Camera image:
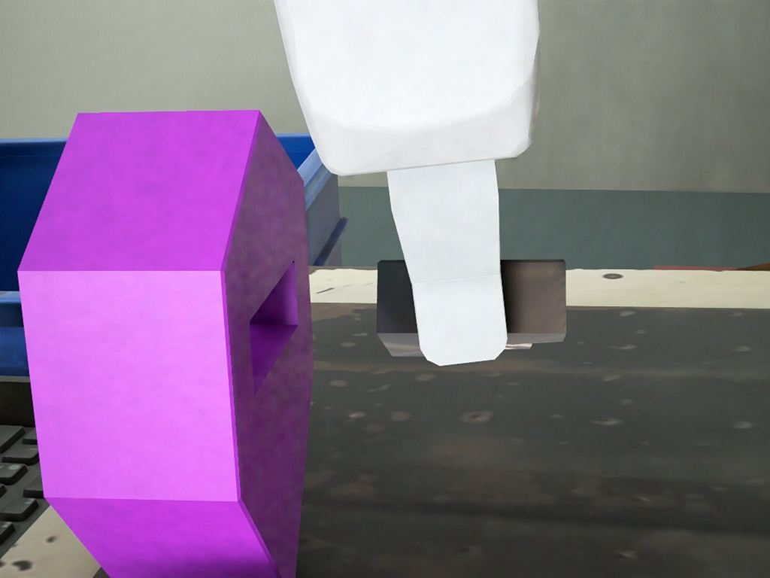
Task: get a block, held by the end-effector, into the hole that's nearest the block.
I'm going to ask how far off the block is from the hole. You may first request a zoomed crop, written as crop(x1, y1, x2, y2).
crop(150, 80, 580, 510)
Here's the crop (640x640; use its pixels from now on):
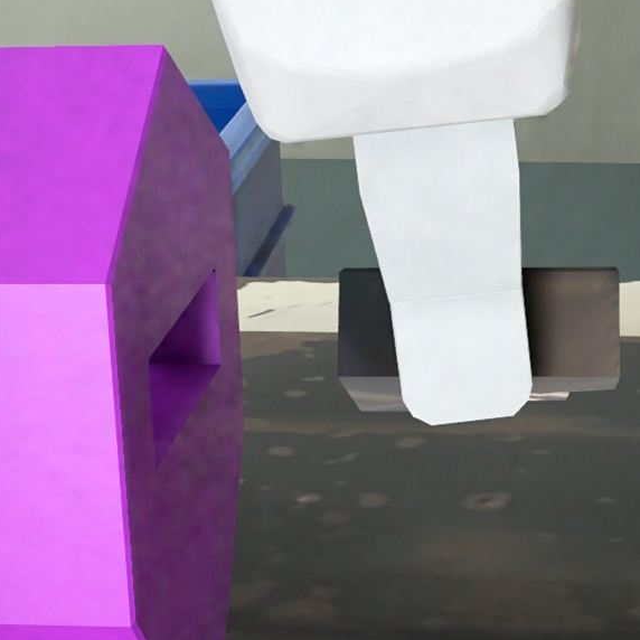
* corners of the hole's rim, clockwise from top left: (215, 267), (221, 364), (155, 470), (148, 359)
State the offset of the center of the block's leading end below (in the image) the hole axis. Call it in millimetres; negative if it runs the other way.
-2.9
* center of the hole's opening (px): (187, 362)
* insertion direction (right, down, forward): [-0.99, 0.00, 0.14]
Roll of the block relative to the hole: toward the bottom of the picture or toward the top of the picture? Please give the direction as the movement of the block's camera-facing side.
up
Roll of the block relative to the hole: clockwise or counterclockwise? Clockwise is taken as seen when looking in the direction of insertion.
clockwise
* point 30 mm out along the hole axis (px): (377, 362)
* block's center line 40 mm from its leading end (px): (608, 344)
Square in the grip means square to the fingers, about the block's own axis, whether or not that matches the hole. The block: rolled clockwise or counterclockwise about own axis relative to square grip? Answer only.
clockwise
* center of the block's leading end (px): (350, 344)
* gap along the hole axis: 25.7 mm
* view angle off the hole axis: 78°
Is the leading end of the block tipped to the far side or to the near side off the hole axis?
near side
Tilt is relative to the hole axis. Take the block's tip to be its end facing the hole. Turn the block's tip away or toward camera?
away
